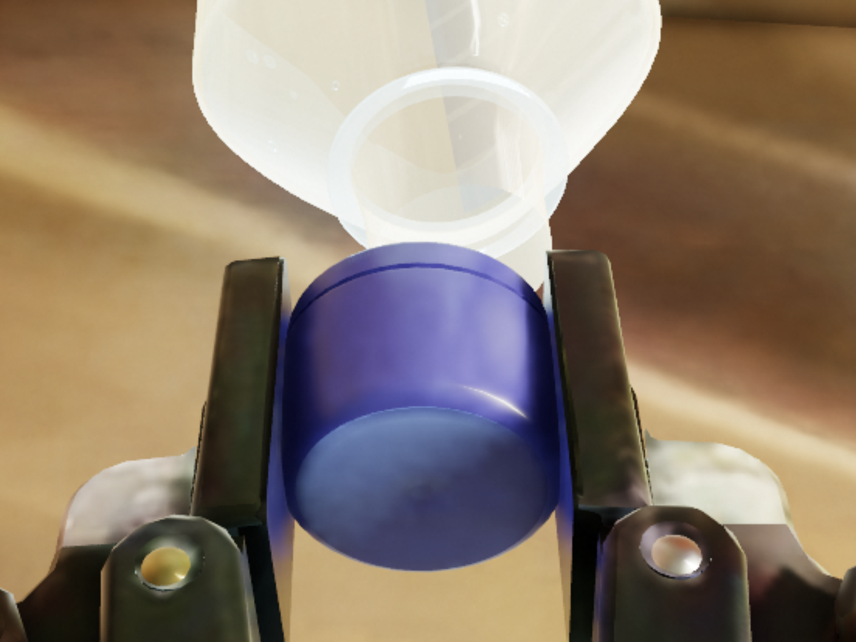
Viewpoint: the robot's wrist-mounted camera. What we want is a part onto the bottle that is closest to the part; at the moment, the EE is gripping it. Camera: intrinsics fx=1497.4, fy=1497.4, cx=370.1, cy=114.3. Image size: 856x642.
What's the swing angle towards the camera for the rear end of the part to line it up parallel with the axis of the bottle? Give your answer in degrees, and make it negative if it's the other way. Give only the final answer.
3

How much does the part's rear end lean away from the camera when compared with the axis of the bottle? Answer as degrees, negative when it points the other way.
3

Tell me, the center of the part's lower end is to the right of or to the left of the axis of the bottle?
Left

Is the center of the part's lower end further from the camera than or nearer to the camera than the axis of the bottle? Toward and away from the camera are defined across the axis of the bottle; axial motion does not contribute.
Nearer

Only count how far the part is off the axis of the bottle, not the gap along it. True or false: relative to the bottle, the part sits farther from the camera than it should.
False

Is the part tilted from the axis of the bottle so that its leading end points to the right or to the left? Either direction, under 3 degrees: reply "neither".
Right

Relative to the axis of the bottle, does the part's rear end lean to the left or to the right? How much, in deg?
Left, 5 degrees

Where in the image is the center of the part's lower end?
[418, 335]

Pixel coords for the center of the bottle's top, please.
[462, 258]

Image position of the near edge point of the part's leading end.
[401, 236]

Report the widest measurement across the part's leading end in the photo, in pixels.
263 px

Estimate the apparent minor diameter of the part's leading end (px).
187 px

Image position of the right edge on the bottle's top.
[553, 244]

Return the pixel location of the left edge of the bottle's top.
[372, 272]

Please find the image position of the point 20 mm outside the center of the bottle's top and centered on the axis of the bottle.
[482, 367]

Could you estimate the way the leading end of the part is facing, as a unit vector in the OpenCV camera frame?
[0.01, -0.60, 0.80]

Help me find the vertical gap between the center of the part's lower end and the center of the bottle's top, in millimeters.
22.6 mm

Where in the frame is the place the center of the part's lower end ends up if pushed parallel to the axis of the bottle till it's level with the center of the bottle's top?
[402, 211]

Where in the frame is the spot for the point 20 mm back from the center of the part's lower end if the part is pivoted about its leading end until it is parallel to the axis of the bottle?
[436, 470]
